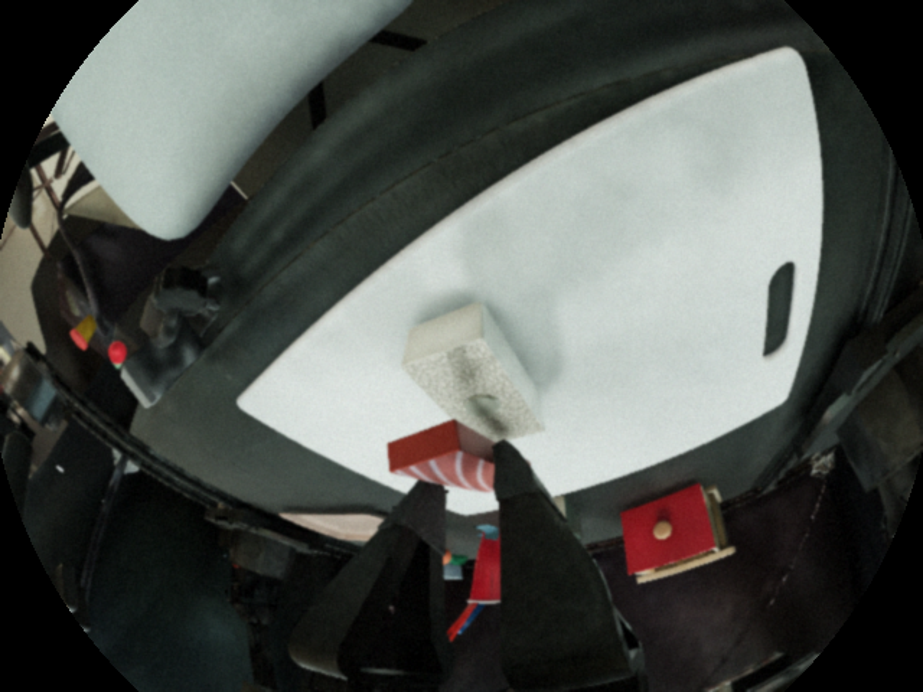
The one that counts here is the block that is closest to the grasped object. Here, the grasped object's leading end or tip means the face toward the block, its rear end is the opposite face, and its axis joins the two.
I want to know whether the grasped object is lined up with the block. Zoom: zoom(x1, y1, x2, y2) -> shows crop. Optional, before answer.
zoom(400, 360, 600, 560)
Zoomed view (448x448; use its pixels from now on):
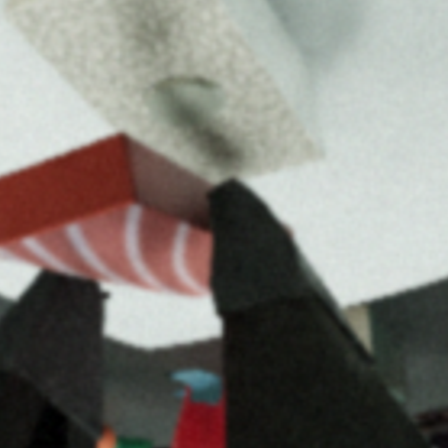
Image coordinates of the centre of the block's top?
(184, 106)
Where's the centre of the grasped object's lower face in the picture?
(164, 213)
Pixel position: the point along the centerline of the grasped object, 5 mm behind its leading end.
(170, 240)
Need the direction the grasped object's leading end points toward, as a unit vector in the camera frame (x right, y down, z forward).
[-0.18, -0.79, 0.58]
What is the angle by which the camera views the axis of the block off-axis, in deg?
56 deg
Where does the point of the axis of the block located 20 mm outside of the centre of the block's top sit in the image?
(186, 203)
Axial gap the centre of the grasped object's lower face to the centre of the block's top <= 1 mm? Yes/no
No
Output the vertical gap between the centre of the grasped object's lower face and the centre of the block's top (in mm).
21.5 mm
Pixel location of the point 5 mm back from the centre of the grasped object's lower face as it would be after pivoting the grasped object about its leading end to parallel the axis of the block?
(164, 240)
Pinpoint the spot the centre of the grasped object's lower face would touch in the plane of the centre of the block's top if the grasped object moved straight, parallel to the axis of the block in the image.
(165, 109)
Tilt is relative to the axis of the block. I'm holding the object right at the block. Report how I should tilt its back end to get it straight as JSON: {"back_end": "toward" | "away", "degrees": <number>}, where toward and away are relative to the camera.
{"back_end": "toward", "degrees": 9}
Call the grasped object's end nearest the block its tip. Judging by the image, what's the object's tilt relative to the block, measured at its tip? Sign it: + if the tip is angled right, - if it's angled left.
-12°
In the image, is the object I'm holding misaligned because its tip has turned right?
No
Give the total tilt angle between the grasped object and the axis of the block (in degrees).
15 deg
